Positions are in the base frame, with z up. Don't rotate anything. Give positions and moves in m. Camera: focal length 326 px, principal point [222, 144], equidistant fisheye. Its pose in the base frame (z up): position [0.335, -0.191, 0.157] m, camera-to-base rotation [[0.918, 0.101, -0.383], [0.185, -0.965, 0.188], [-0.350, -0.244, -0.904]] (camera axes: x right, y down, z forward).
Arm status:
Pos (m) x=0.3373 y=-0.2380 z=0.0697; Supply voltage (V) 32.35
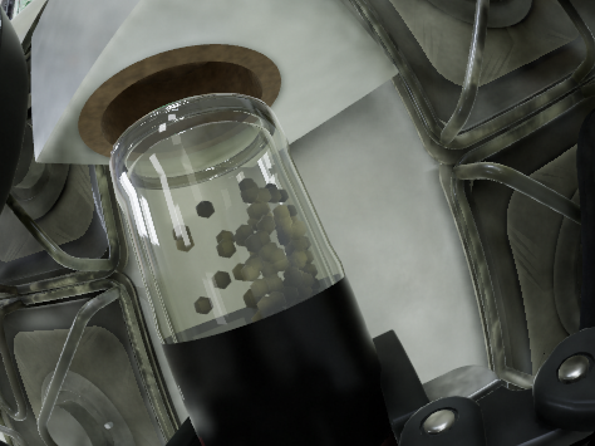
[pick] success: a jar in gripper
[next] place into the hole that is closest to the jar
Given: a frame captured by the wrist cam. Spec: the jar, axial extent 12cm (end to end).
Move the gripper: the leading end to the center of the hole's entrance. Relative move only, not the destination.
x=-0.0067 y=0.0079 z=-0.0048
